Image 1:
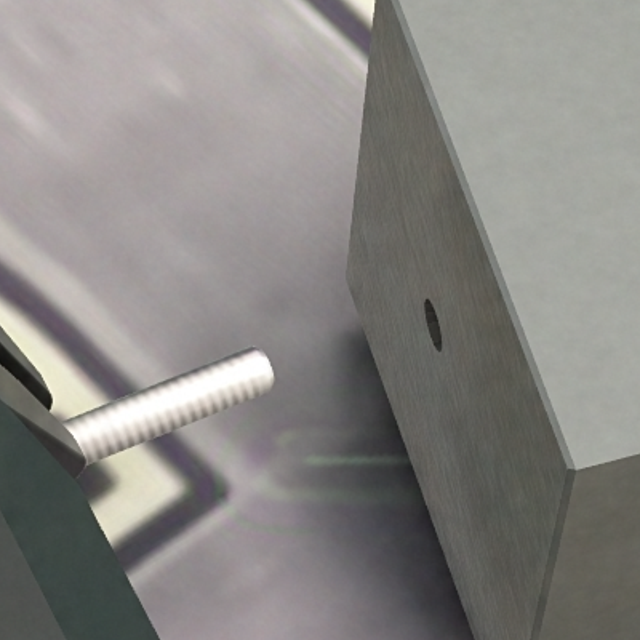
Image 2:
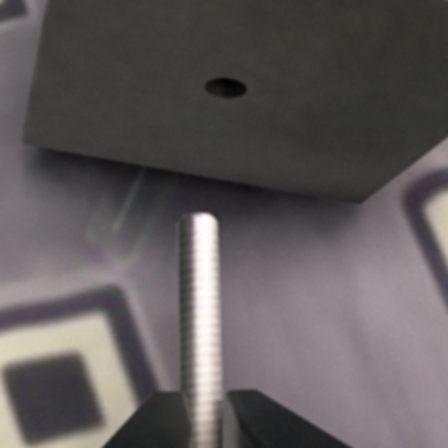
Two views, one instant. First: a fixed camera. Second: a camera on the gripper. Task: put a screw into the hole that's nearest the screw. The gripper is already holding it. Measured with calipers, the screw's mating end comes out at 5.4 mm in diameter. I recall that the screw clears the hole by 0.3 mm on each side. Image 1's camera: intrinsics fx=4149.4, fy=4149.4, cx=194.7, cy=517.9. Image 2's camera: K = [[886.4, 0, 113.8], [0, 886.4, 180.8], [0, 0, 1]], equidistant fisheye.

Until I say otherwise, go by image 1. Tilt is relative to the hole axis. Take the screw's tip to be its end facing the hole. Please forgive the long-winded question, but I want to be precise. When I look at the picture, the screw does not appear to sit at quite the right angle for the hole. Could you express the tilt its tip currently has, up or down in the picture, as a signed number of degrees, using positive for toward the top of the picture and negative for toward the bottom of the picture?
+8°
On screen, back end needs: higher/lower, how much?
Higher, 8°
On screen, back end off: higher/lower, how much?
Lower, 8°
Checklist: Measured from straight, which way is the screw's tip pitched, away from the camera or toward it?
The tip is pitched 2° away from the camera.
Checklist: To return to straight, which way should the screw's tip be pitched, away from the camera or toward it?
The tip should be pitched 2° toward the camera.
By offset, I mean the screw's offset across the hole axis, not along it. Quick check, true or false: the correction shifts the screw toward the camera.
True
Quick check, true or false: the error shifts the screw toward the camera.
False
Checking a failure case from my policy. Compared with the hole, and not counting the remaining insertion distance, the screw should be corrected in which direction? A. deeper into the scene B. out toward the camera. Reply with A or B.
B
